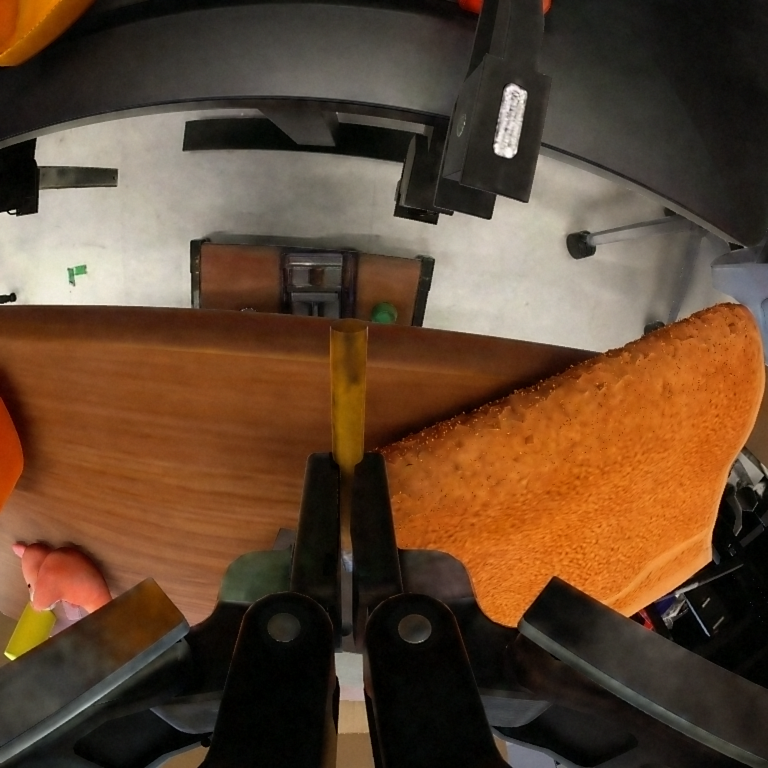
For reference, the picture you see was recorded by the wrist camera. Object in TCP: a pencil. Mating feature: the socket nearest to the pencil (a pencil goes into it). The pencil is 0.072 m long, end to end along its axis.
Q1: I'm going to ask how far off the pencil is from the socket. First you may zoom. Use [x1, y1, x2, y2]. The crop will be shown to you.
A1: [260, 460, 470, 670]
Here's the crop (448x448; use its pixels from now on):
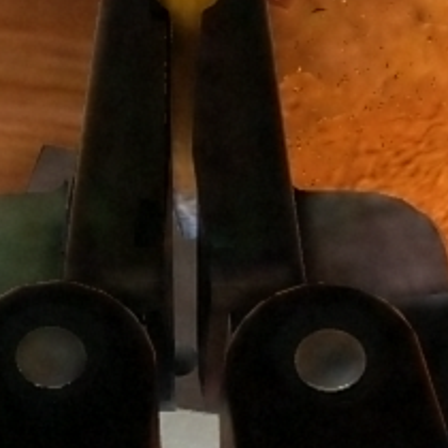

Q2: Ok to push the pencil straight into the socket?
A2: No. Swing the pencil's back end 4° to the right and 4° away from the viewer, pivoting on its leading end. Move the pencil 0.35 cm toward the viewer. Then slide it straight in.
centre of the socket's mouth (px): (176, 358)
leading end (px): (190, 228)
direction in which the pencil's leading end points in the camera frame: [-0.05, 0.86, 0.51]
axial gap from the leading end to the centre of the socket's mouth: 3.32 cm
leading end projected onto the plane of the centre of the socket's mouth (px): (177, 340)
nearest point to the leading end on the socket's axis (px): (189, 249)
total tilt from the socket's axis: 6°
